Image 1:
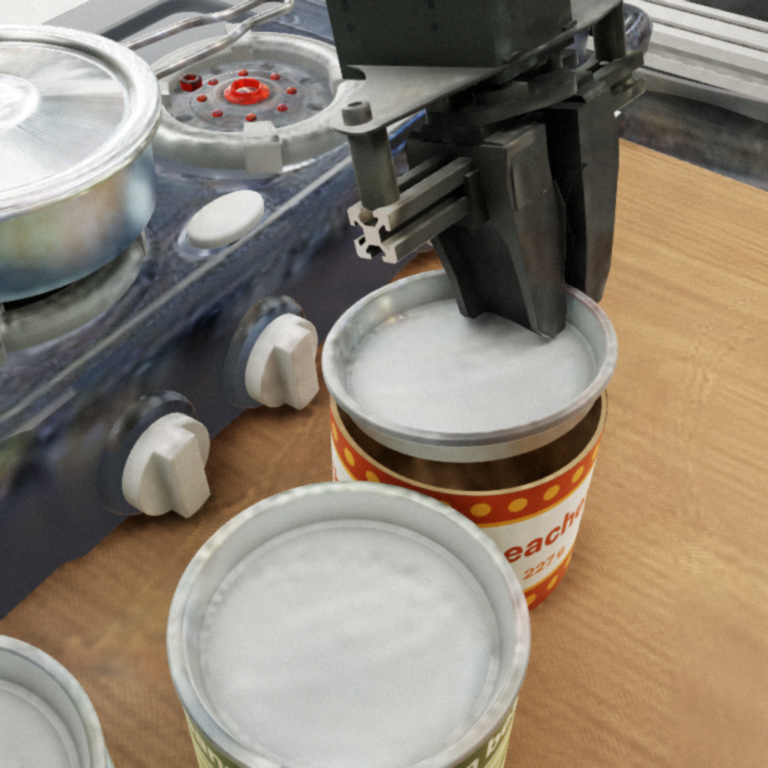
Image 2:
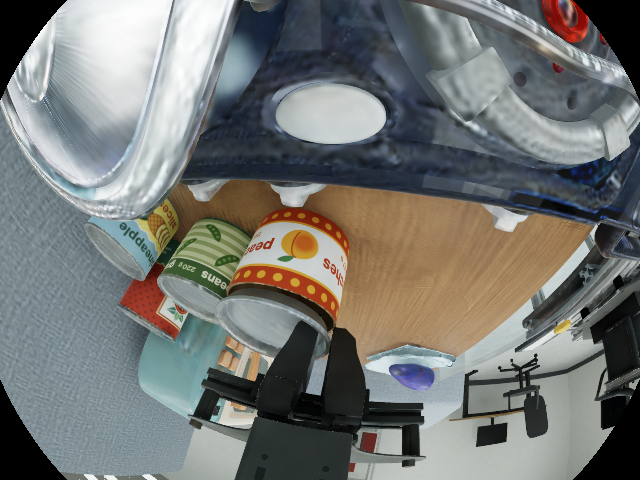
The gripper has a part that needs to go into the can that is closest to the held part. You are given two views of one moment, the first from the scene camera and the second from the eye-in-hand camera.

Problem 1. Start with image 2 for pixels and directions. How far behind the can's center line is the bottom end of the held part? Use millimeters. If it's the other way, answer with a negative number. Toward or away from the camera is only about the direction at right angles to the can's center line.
1

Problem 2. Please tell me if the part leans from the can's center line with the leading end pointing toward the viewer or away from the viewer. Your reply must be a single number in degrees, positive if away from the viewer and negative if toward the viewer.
9

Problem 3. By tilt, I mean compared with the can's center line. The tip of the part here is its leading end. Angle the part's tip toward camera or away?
toward
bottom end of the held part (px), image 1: [469, 375]
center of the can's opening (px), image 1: [467, 390]
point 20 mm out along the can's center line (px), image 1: [473, 326]
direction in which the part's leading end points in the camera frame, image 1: [0.10, 0.78, 0.61]
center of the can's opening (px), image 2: [279, 313]
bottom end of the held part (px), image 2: [274, 322]
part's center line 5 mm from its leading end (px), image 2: [272, 330]
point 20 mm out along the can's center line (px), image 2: [268, 345]
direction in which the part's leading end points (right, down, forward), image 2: [0.18, -0.62, 0.76]
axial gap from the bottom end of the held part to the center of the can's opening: 6 mm
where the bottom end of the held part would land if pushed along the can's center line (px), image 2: [278, 313]
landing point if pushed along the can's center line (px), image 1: [467, 393]

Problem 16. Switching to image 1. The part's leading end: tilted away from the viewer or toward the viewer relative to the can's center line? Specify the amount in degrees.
6 degrees toward
